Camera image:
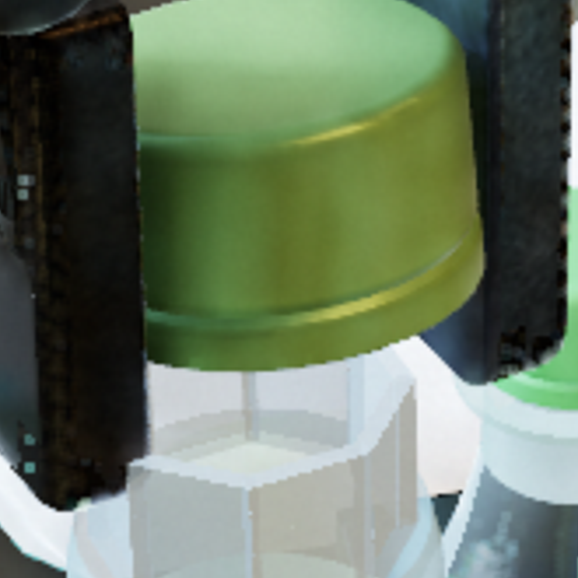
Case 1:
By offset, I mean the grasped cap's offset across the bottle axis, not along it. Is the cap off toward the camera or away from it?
away
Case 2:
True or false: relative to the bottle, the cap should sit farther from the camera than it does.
False
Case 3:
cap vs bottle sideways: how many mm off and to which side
2.5 mm, right
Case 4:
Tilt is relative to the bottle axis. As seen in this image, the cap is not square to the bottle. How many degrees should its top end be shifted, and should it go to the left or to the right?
4 degrees, to the right
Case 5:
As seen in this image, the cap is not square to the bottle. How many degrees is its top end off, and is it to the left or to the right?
4 degrees, to the left
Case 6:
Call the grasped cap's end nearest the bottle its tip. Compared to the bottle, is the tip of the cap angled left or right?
Right.
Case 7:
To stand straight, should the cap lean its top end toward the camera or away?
toward
